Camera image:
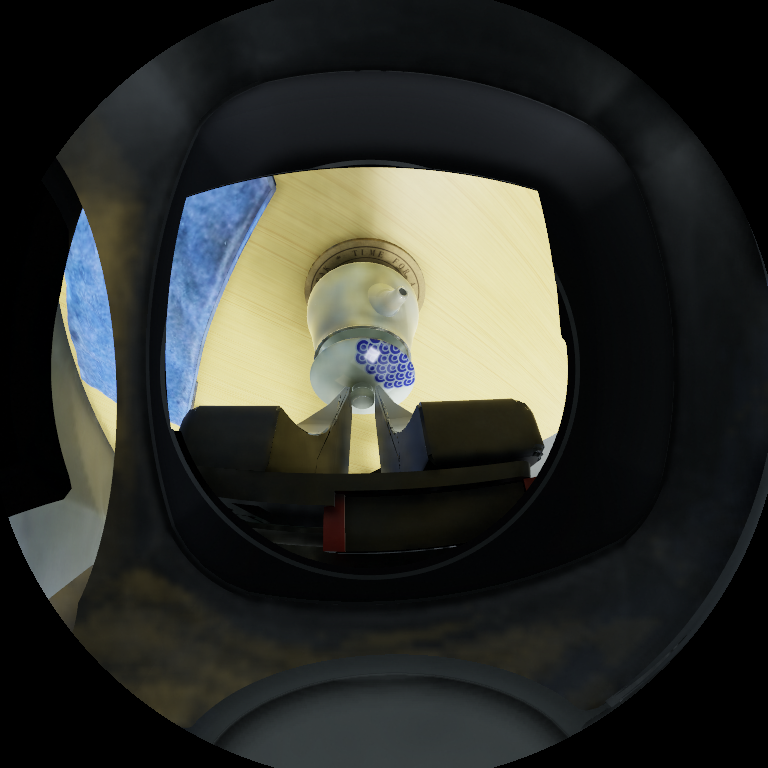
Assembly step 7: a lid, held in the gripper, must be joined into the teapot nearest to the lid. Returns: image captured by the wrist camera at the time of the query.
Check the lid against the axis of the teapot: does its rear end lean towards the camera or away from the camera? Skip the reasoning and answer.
Towards
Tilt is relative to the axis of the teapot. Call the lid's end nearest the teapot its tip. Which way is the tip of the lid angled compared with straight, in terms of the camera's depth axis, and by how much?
Away from the camera, 6°
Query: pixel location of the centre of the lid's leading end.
[362, 368]
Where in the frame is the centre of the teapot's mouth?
[362, 363]
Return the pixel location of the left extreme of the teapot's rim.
[317, 364]
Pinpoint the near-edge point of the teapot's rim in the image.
[362, 328]
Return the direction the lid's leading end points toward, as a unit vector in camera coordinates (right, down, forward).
[-0.05, -0.72, 0.69]
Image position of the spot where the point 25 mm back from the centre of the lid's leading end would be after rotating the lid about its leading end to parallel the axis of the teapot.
[362, 401]
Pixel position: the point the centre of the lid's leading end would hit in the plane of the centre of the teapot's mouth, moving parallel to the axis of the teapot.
[362, 364]
